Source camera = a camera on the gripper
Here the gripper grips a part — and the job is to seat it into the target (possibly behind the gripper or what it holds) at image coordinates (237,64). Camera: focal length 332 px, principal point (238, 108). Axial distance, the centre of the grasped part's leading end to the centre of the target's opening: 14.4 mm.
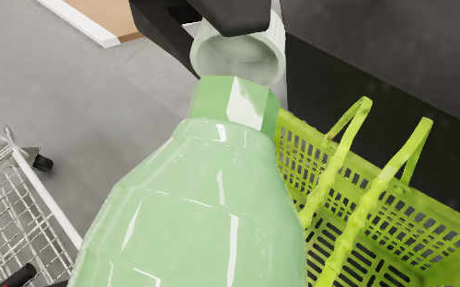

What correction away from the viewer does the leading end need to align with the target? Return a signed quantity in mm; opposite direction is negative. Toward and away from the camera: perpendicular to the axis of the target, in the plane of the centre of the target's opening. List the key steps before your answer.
Leading end at (237, 94), target at (237, 64)
Gap along the axis ≈ 14.4 mm
Pushed straight in, it lands at (242, 59)
Its miss has a component of 5.9 px toward the viewer
Scale that way ≈ 2.0 px/mm
Offset = 5.9 / 2.0 = 3.0 mm
=> 3.0

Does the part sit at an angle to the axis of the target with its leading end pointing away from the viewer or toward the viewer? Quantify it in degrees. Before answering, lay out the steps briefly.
If it were straight, the part would be seen about 54° from end-on
It's seen about 70° from end-on
Its tail end leans 70 - 54 = 16° away from the viewer, so its leading end points toward the viewer
=> 16° toward

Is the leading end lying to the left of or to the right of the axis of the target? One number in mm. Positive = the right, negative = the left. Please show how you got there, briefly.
Leading end at (237, 94), target at (237, 64)
Gap along the axis ≈ 14.4 mm
Pushed straight in, it lands at (242, 59)
Its miss has a component of 5.0 px to the right
Scale that way ≈ 2.99 px/mm
Offset = 5.0 / 2.99 = 1.7 mm
=> 1.7
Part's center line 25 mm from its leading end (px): (217, 174)
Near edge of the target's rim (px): (242, 33)
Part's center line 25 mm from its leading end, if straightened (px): (224, 169)
